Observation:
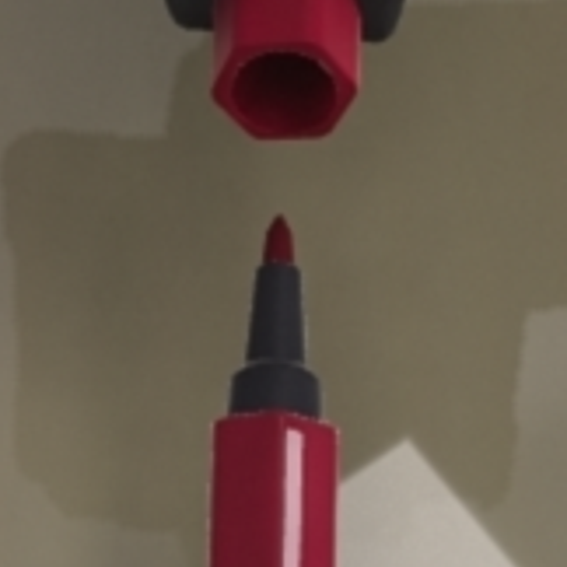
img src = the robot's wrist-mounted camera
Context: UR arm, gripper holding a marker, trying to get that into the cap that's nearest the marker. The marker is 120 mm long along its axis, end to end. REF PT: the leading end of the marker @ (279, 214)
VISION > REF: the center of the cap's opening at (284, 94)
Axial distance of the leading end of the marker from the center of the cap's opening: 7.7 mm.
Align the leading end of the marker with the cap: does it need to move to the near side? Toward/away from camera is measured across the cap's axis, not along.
Yes
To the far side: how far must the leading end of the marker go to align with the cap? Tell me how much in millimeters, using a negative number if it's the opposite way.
-3.9
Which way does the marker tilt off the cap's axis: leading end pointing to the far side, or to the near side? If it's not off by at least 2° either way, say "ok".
Near side
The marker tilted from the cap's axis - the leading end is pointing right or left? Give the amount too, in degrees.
Left, 1°
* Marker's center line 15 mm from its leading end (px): (275, 400)
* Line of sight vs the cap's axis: 48°
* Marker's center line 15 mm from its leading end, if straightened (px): (272, 384)
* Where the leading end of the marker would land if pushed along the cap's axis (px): (283, 130)
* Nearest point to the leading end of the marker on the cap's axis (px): (280, 180)
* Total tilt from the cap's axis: 11°
